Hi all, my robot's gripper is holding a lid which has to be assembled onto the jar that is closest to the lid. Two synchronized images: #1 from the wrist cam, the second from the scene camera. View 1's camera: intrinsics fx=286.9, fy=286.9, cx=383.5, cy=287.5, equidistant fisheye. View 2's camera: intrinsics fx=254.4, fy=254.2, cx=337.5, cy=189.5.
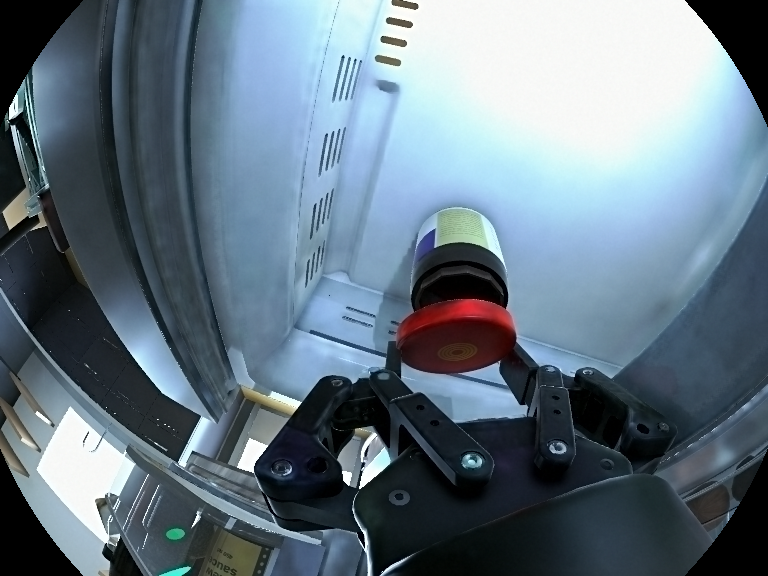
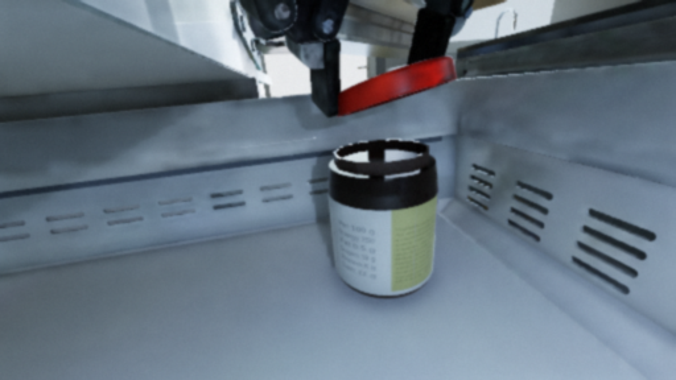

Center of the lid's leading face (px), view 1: x=455, y=334
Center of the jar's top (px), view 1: x=460, y=310
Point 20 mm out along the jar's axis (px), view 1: x=460, y=333
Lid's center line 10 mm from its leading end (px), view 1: x=457, y=350
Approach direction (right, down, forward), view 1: [0.19, -0.62, 0.76]
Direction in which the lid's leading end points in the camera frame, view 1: [0.04, -0.78, 0.63]
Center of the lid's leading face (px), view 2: x=393, y=99
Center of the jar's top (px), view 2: x=380, y=148
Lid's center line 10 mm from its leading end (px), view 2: x=389, y=81
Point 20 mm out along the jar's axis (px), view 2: x=379, y=114
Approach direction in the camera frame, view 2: [0.08, 0.93, 0.37]
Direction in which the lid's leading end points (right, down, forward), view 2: [0.29, 0.93, 0.24]
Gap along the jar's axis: 27.6 mm
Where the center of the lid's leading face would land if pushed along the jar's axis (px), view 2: x=393, y=149
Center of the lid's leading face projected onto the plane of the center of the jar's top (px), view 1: x=455, y=300
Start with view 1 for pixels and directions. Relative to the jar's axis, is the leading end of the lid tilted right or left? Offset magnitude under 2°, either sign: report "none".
Left
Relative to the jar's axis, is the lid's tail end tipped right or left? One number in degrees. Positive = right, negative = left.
6
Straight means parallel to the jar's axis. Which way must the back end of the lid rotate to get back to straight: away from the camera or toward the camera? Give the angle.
Toward the camera, 13°
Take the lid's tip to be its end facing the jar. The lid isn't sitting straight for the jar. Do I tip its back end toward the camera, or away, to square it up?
Toward
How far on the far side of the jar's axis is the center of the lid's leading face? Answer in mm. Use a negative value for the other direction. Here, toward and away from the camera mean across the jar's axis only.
-8.1
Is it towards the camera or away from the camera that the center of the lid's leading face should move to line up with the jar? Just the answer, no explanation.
Away
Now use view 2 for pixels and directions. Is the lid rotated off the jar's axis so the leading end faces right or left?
Right
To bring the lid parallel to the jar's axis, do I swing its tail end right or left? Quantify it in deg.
Right, 13°
